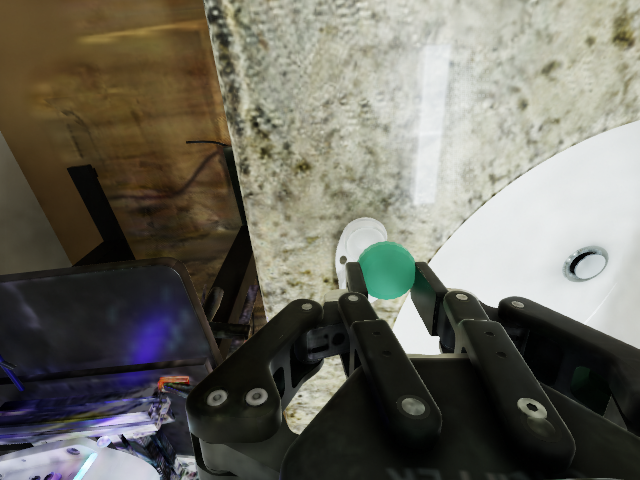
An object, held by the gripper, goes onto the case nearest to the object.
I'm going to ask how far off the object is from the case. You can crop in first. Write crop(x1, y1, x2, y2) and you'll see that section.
crop(320, 190, 450, 320)
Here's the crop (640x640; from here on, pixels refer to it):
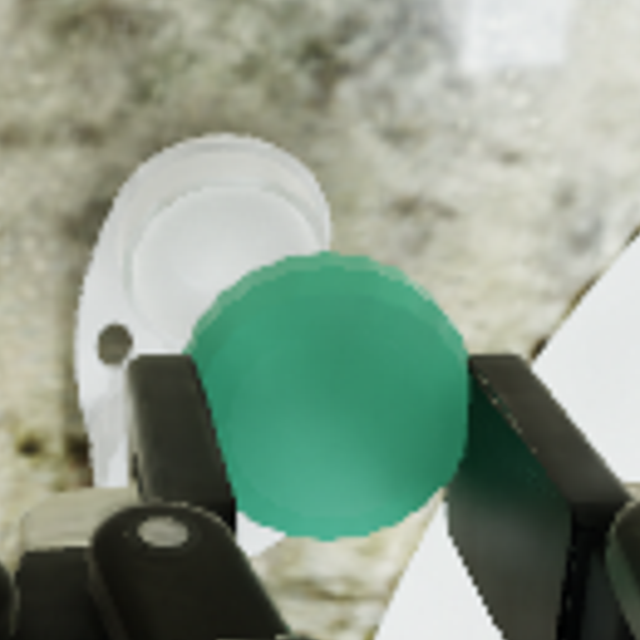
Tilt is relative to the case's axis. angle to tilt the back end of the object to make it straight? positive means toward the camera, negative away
-11°
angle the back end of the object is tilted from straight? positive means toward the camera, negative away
+11°
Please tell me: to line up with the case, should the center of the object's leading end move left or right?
left
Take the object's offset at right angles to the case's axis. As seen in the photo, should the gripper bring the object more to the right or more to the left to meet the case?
It should bring it more to the left.
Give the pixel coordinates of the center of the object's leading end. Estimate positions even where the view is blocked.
(320, 386)
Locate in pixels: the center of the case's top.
(225, 269)
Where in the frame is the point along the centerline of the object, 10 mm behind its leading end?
(332, 424)
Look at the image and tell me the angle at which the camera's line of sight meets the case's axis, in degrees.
30 degrees
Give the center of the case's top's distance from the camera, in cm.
19.9 cm
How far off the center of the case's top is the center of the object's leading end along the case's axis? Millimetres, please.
29.8 mm
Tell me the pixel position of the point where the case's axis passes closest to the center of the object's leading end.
(262, 399)
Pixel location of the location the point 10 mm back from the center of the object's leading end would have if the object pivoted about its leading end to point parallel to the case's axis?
(338, 438)
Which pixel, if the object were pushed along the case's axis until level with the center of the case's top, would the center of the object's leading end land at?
(276, 257)
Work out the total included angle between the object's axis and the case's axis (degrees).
11 degrees
